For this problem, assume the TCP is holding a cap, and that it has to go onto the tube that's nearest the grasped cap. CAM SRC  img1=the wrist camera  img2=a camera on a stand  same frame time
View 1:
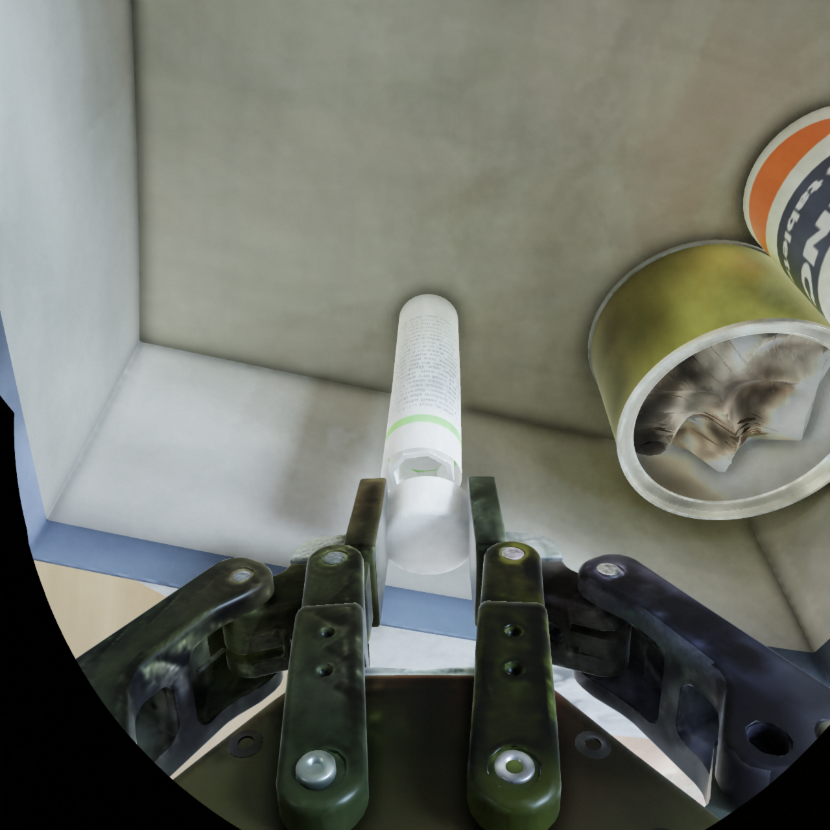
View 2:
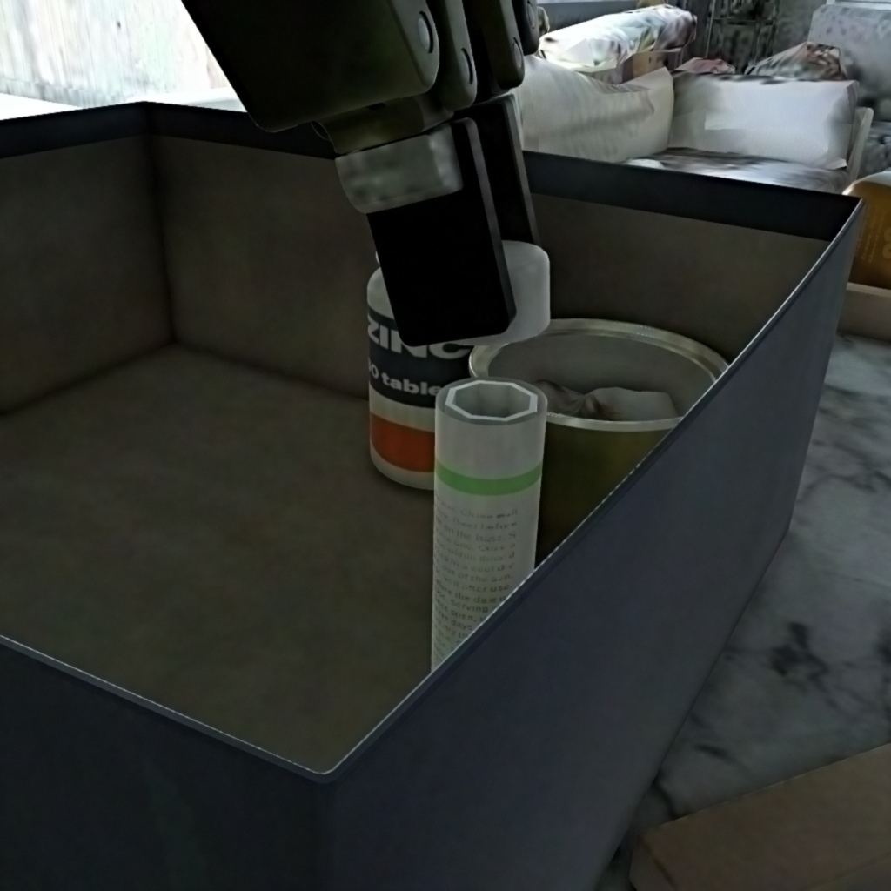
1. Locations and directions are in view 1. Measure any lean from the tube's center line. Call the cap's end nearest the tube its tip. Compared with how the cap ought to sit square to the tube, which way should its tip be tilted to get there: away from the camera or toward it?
Toward it
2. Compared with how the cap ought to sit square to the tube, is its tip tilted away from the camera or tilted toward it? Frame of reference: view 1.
Away from the camera
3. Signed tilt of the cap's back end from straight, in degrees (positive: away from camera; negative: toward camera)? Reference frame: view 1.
-5°
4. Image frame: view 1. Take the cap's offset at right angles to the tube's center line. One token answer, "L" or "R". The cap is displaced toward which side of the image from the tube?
R
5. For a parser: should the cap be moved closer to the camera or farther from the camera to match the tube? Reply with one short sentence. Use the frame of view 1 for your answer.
It should be moved farther from the camera.
